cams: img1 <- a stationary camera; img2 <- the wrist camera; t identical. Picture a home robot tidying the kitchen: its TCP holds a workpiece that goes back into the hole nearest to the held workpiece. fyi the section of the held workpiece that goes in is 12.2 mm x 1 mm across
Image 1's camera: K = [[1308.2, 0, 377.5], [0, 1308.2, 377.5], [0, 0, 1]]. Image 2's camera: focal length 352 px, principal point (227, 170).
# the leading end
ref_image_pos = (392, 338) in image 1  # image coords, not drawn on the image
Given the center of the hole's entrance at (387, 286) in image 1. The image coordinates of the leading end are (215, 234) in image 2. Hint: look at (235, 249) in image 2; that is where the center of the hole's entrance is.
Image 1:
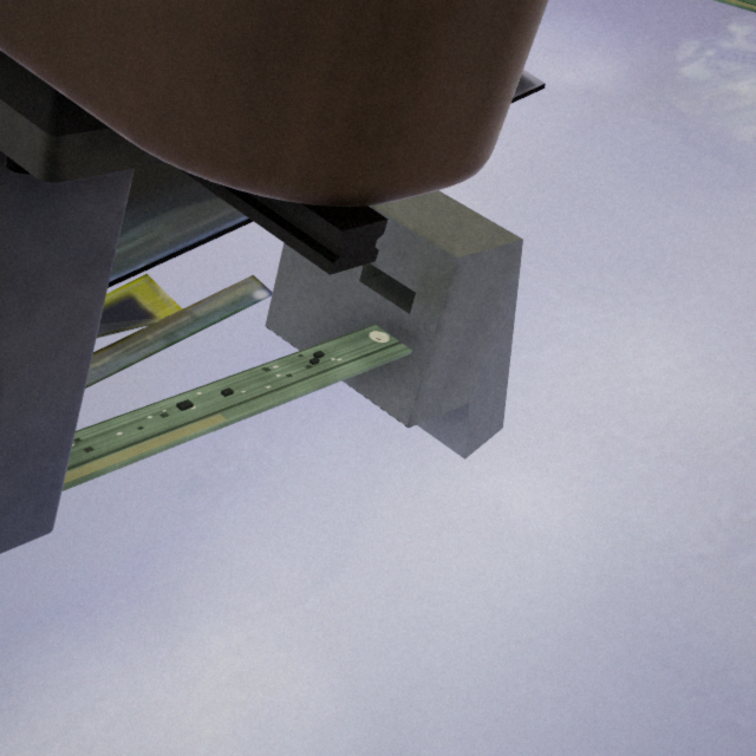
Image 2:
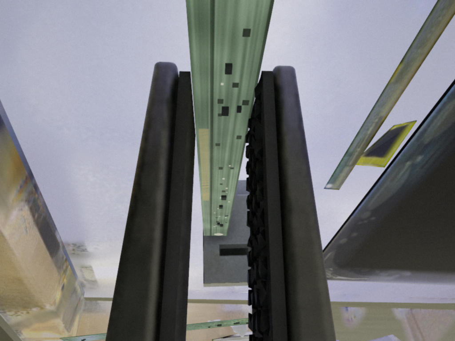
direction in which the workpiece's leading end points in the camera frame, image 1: [0.65, -0.26, 0.71]
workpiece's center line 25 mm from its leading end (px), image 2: (216, 222)
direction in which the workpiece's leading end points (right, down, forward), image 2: [-0.05, 0.39, 0.92]
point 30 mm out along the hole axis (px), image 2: (240, 238)

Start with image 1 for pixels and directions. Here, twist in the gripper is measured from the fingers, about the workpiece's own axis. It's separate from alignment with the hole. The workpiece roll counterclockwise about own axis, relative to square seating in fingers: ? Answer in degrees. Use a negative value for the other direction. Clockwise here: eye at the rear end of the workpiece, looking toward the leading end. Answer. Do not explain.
1
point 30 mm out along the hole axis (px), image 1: (299, 312)
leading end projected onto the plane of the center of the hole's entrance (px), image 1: (412, 332)

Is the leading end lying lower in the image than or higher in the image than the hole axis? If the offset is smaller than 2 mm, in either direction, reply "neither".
lower

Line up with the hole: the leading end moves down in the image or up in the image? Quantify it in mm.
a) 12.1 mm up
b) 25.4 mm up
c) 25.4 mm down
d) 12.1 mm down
a

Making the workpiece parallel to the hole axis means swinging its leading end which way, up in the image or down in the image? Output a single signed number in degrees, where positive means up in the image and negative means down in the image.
-1
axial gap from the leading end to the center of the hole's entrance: 7.3 mm
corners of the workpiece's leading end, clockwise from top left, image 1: (374, 323), (412, 350), (411, 353), (373, 327)
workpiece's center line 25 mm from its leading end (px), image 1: (320, 365)

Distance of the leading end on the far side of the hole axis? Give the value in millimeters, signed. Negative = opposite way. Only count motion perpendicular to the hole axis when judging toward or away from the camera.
-3.5

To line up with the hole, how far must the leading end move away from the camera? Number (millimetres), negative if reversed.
3.5
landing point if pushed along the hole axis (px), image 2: (215, 237)

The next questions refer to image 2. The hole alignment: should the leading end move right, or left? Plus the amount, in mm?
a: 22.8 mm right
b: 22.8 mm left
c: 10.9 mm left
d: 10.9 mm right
d

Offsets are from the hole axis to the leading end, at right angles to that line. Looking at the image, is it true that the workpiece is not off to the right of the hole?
Yes
